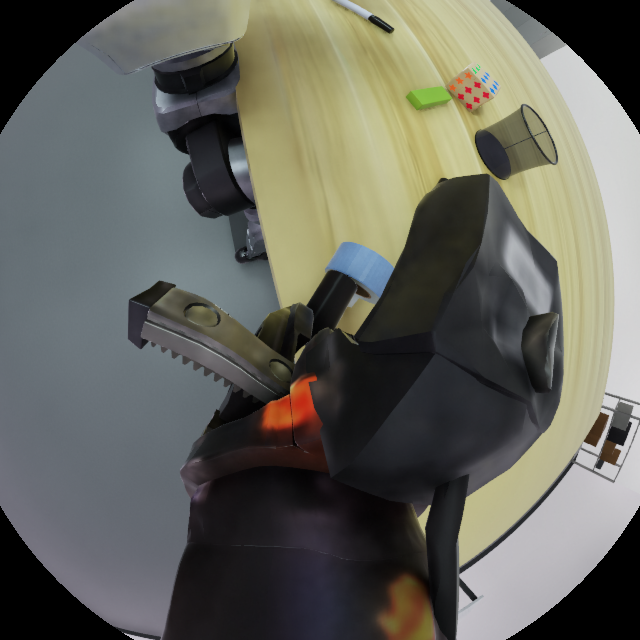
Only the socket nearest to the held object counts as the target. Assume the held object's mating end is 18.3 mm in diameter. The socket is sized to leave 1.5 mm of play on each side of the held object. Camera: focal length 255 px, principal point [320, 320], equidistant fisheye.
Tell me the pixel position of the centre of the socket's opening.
[353, 287]
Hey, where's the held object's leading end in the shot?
[342, 280]
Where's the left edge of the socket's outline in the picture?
[337, 277]
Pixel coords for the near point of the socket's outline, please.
[355, 283]
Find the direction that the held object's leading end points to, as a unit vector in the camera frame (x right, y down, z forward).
[0.49, -0.84, 0.21]
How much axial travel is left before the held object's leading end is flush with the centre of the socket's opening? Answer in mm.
2.5 mm
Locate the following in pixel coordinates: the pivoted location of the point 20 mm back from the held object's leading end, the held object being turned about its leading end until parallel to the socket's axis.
[322, 312]
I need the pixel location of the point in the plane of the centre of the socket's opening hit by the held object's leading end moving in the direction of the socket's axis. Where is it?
[344, 276]
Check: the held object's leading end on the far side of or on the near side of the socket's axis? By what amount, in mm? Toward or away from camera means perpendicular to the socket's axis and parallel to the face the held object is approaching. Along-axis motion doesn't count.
Can't tell exactly from this view: probably between 17.0 mm to the near side and 5.0 mm to the near side. A closer look or another angle would help.
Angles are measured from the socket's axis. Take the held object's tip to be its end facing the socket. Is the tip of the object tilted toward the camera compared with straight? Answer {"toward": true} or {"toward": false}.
{"toward": false}
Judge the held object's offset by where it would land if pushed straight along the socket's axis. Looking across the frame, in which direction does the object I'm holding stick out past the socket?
To the left.
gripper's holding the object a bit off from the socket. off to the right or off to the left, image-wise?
to the left
